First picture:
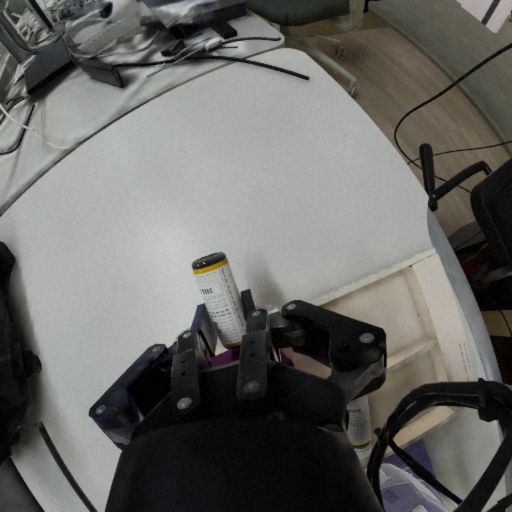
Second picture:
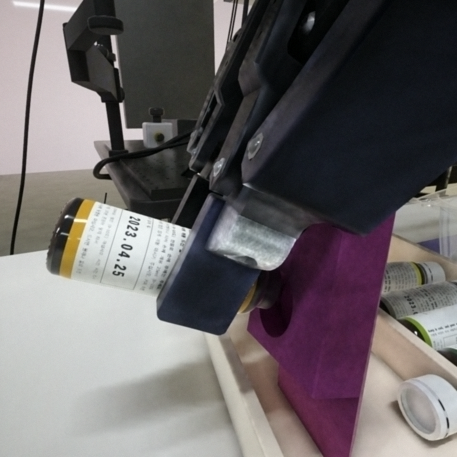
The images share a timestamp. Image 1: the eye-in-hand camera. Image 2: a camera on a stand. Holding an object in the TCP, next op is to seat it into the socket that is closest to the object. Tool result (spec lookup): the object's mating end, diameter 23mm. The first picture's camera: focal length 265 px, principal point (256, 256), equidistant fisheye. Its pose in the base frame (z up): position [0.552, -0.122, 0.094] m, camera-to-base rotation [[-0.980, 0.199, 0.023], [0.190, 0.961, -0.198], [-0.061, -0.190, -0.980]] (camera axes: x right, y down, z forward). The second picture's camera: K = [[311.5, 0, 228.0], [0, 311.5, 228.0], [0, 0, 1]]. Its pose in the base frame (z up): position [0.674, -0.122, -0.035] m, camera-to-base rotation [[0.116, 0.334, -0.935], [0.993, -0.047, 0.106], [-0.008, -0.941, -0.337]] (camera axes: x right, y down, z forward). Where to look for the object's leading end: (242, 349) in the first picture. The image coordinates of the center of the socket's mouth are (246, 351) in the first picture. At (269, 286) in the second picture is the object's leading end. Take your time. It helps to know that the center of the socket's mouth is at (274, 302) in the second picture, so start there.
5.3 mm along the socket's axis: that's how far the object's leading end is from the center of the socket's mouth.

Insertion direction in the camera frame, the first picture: [0.36, 0.93, 0.07]
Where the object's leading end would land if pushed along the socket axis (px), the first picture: (244, 356)
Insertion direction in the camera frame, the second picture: [0.93, 0.15, 0.34]
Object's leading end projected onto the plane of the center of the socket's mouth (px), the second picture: (281, 287)
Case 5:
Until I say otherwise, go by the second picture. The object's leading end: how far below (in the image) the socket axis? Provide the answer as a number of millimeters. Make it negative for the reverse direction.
-5.7
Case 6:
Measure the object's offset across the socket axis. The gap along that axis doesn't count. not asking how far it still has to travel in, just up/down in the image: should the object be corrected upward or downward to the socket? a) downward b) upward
a
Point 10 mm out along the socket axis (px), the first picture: (241, 339)
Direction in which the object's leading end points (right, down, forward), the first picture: [0.30, 0.94, 0.19]
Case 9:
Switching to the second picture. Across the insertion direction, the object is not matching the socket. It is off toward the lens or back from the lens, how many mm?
Toward the lens, 4.7 mm.
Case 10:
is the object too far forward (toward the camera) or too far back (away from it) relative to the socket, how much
too far forward, 4.7 mm
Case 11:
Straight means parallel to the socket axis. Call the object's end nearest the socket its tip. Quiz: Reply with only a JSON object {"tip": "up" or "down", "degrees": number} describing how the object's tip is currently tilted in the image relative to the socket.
{"tip": "down", "degrees": 8}
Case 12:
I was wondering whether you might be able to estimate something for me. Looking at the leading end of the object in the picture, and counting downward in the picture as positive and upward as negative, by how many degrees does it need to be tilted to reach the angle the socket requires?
-8°
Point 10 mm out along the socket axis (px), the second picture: (250, 301)
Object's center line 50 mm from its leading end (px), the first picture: (217, 286)
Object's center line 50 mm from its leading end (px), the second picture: (128, 250)
